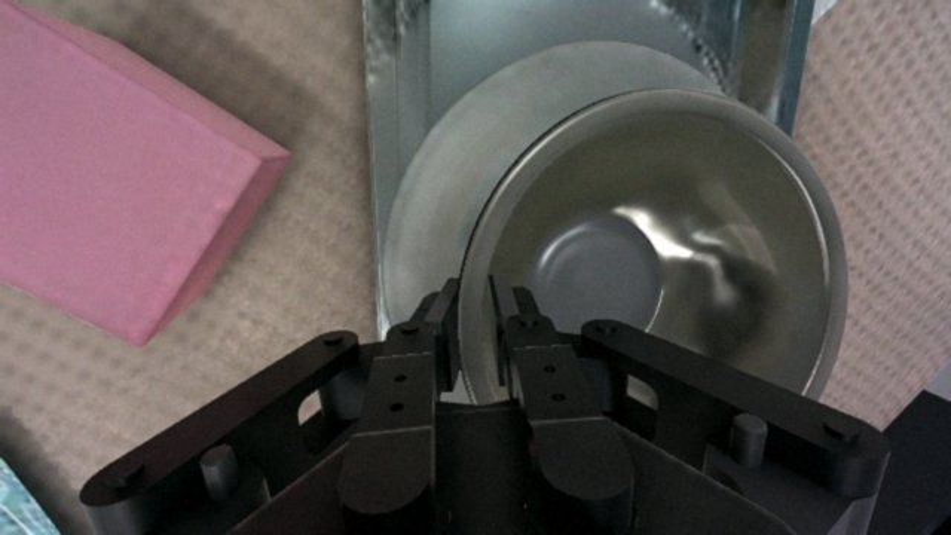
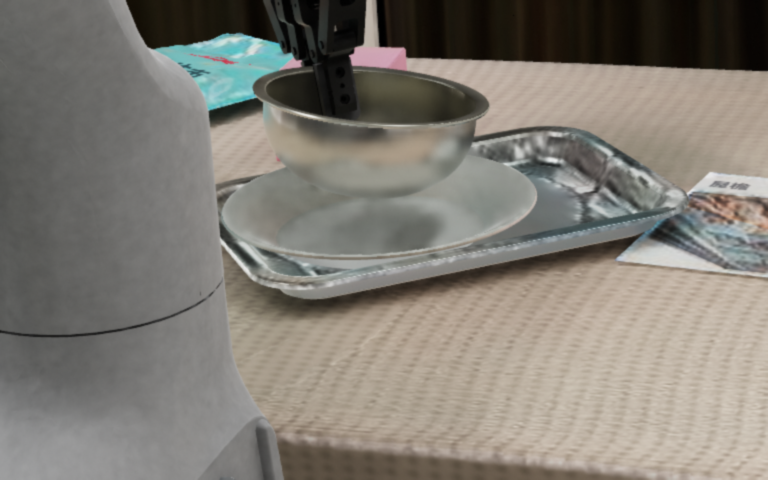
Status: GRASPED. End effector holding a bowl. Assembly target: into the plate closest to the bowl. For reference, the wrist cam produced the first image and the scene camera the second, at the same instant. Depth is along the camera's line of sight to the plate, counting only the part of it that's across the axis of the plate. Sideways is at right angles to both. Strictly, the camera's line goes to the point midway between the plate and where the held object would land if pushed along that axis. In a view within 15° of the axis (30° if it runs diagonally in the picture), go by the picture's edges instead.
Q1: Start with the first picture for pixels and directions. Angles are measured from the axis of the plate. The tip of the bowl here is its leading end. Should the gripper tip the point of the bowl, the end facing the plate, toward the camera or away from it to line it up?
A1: Toward the camera
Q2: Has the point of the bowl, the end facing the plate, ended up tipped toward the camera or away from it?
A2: Away from it
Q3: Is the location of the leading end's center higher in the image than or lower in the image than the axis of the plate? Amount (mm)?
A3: lower, 7.5 mm
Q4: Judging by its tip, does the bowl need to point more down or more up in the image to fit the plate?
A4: up
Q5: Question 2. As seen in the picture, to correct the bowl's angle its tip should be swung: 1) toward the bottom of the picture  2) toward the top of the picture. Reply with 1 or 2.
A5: 2
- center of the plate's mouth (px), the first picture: [594, 267]
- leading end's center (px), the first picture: [594, 287]
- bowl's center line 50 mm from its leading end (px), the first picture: [665, 310]
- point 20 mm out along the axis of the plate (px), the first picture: [616, 280]
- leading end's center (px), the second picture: [364, 182]
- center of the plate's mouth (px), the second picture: [377, 200]
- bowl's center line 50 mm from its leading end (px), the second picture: [370, 99]
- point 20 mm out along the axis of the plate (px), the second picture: [375, 167]
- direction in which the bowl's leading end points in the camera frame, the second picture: [-0.08, 0.95, 0.29]
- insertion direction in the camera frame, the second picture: [0.07, 0.94, 0.34]
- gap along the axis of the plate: 10.5 mm
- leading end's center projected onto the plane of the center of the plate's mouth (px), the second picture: [365, 199]
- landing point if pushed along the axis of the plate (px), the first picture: [583, 280]
